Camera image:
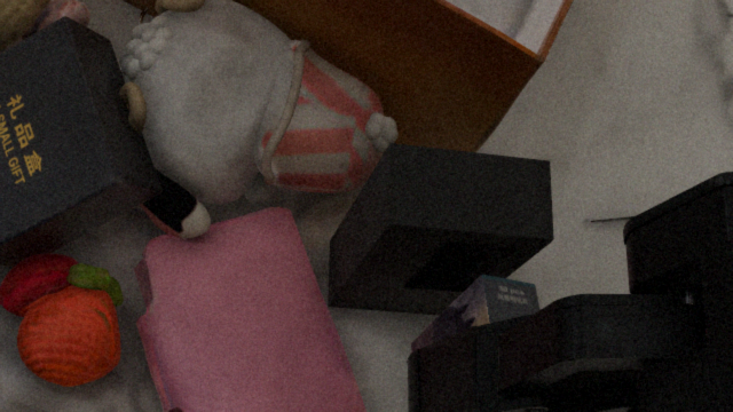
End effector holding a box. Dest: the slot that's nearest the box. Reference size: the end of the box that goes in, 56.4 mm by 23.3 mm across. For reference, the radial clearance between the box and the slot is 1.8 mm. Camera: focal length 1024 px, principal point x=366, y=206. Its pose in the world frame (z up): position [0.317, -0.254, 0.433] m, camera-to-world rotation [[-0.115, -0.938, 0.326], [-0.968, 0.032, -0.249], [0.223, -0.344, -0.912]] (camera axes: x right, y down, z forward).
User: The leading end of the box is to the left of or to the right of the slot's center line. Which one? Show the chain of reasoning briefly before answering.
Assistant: Leading end at x=470, y=313, slot at x=456, y=269
Gap along the axis ≈ 17.9 mm
Pushed straight in, it lands at x=469, y=269
Its miss has a component of 12.8 px to the right
Scale that way ≈ 2.59 px/mm
Offset = 12.8 / 2.59 = 4.9 mm
Final answer: Right
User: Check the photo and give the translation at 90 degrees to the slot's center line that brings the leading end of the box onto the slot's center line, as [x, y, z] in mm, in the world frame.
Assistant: [0.6, 4.7, -1.3]
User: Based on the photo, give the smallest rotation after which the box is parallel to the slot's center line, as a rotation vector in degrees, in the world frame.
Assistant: [-2, -15, -2]
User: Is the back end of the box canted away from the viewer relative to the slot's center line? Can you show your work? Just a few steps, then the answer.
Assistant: Leading end at x=470, y=313
10 mm back along its center line: x=473, y=337
If it were straight, that would be at x=470, y=339
The difference has a component of 1.4 px toward the viewer
At about 0.63 px/mm, that's 1.4 / 0.63 = 2.2 mm
Its back end leans asin(2.2 / 10) = 13° that way, so its leading end points away from the viewer
Final answer: No
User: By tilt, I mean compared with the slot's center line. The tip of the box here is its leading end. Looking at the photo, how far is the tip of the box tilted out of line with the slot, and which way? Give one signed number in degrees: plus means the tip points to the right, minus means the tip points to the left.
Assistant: -6°
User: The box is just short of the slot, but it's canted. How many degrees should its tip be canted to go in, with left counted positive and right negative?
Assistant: -6°
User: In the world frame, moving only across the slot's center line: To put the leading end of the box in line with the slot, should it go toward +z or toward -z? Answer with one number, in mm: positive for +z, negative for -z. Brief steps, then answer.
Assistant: Move to the right ≈ -4.9 mm, along [-0.13, -0.94, 0.31]
Move away from the viewer ≈ -0.2 mm, along [-0.04, -0.31, -0.95]
z: -4.9 × 0.31 + -0.2 × -0.95 = -1.3 mm
Final answer: -1.3
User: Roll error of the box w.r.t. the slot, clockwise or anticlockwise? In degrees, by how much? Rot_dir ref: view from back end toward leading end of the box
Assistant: Clockwise, 13°
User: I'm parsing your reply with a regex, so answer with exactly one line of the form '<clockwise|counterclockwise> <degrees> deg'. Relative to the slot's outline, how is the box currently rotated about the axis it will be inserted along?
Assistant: clockwise 13 deg
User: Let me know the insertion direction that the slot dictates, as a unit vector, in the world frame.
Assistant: [0.99, -0.14, 0.00]
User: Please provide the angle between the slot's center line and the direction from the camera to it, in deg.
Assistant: 73°
